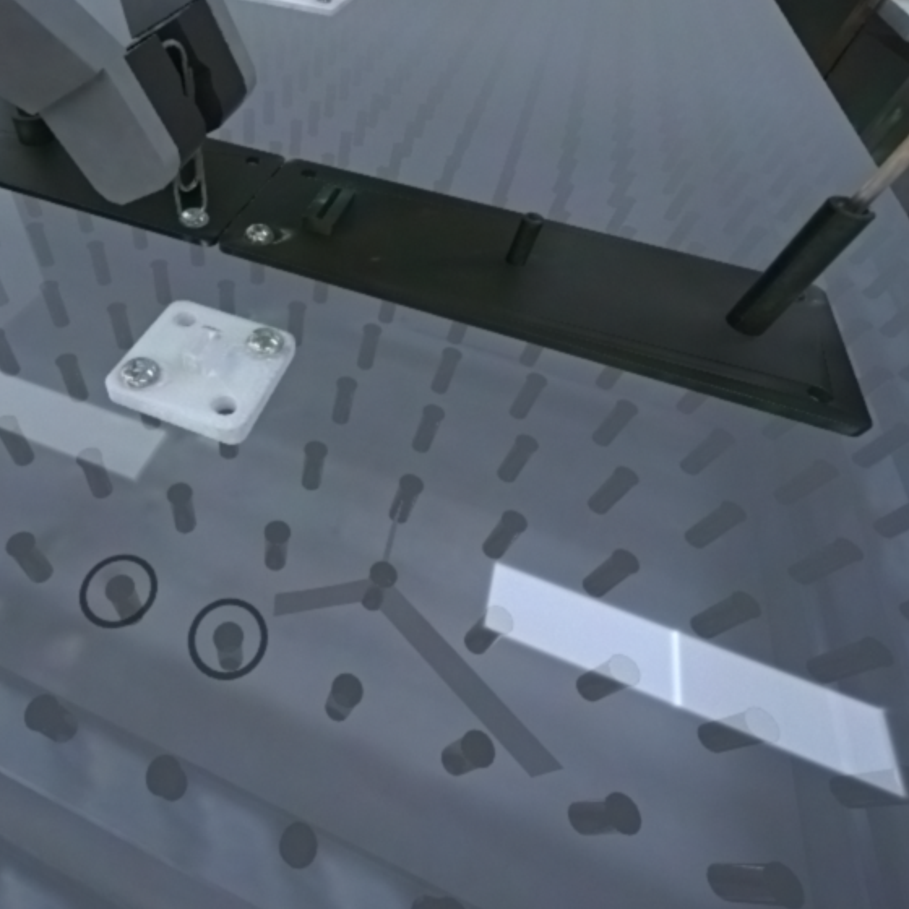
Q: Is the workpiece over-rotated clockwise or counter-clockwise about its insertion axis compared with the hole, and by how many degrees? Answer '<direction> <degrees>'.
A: clockwise 21
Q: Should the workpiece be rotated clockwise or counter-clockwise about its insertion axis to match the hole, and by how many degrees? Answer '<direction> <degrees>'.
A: counter-clockwise 21
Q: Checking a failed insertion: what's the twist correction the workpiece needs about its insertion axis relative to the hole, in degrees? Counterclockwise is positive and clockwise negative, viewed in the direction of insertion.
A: 21°
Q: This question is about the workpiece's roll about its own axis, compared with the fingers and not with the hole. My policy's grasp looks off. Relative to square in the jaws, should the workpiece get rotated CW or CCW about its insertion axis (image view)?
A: CCW
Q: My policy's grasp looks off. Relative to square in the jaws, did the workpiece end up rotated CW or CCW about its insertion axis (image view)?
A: CW
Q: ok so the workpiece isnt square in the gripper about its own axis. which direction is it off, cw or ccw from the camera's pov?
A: cw
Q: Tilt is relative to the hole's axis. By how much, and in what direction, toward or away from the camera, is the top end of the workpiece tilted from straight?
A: 5° toward the camera
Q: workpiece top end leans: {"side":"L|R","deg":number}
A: {"side":"L","deg":2}
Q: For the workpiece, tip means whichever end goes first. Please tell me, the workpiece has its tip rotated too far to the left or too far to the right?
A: Too far to the right.
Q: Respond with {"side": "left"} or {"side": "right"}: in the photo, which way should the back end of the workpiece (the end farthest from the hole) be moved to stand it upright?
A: {"side": "right"}
